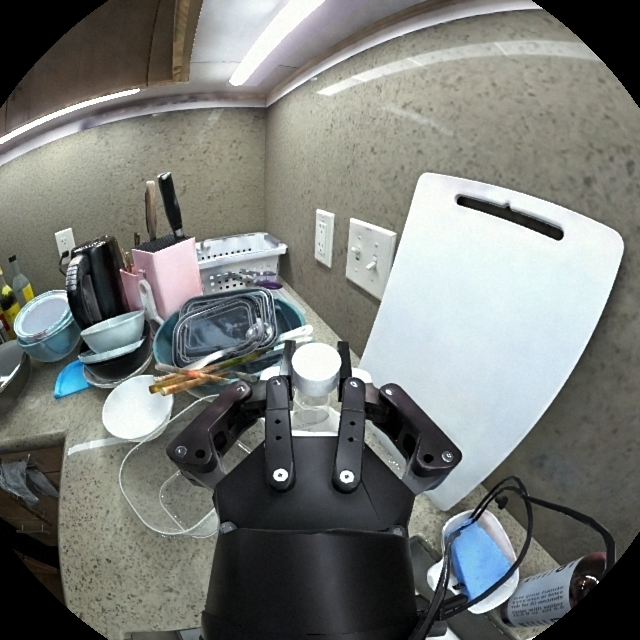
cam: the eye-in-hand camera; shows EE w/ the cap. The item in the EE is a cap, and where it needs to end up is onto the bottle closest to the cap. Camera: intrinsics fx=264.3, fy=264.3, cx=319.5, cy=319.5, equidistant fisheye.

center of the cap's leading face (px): (316, 376)
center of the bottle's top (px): (312, 396)
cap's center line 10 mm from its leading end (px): (316, 367)
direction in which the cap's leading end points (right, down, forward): [-0.03, 0.74, 0.67]
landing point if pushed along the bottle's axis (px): (315, 388)
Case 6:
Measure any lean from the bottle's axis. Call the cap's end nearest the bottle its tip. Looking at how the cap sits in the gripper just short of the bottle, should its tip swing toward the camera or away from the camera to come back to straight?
Its tip should swing 10° toward the camera.
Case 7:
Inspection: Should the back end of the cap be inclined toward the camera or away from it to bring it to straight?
The back end should be inclined 10° away from the camera.
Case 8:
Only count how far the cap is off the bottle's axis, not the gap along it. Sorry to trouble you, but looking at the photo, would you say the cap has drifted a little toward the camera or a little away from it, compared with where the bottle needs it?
away
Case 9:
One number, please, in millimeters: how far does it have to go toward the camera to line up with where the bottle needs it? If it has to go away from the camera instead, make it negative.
+8 mm
